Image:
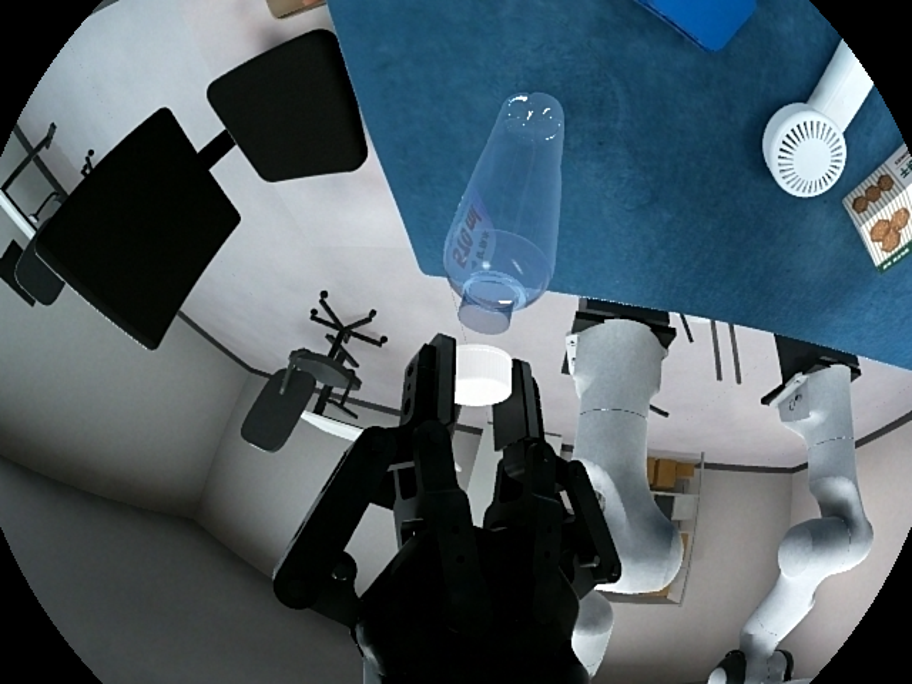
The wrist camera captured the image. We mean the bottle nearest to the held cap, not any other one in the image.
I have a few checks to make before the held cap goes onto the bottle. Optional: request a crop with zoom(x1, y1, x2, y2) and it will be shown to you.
zoom(410, 240, 620, 450)
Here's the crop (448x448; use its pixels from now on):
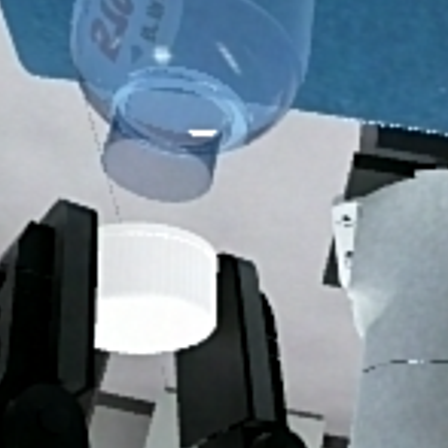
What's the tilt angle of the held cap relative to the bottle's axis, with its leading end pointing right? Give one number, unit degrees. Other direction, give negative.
-12
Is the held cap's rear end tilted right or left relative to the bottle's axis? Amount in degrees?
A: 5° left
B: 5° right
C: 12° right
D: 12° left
C
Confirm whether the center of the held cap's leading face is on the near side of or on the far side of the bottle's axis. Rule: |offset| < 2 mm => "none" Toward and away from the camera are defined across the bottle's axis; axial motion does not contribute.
none
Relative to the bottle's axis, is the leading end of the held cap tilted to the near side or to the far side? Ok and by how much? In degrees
Far side, 3°
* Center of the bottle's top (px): (177, 123)
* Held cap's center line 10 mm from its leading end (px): (137, 305)
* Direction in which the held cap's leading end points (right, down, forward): [0.05, -0.87, 0.50]
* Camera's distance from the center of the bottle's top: 16.5 cm
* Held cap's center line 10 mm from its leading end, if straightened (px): (126, 304)
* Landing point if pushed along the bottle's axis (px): (175, 123)
